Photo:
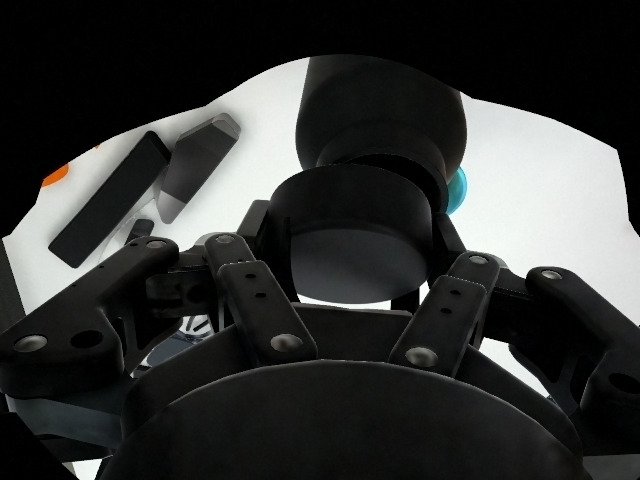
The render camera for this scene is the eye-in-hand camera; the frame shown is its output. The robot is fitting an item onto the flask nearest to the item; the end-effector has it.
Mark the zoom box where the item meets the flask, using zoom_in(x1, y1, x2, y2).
zoom_in(210, 0, 560, 350)
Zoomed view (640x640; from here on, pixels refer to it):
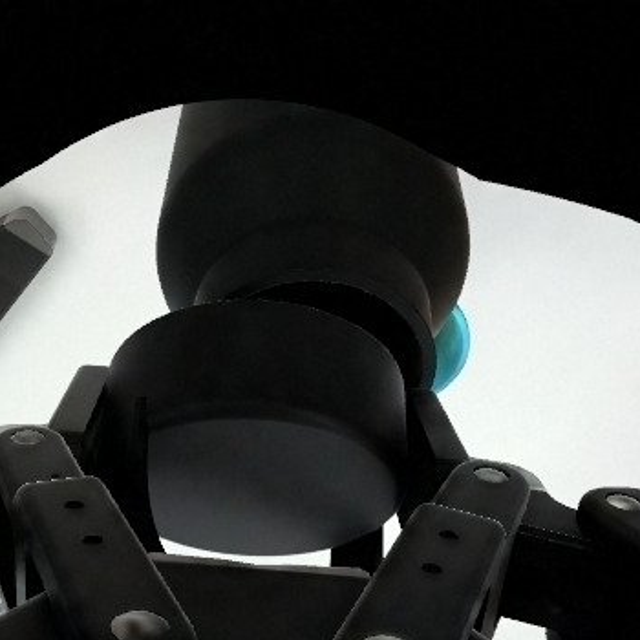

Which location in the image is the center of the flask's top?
[309, 372]

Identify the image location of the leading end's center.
[253, 392]

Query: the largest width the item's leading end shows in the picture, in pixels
296

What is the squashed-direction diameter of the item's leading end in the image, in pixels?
167

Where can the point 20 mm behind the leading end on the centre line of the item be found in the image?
[249, 478]

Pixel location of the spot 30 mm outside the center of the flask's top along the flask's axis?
[309, 478]

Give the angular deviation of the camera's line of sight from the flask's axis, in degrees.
41

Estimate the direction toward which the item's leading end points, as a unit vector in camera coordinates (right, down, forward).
[0.07, -0.85, 0.52]

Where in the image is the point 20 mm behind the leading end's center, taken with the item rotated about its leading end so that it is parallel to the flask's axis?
[249, 464]

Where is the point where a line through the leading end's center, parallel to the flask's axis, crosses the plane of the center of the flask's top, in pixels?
[255, 367]

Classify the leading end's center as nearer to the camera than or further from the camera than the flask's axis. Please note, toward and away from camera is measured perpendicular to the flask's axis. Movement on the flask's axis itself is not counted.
Nearer

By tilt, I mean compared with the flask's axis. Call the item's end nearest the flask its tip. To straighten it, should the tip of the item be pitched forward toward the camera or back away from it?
The tip should be pitched back away from the camera.
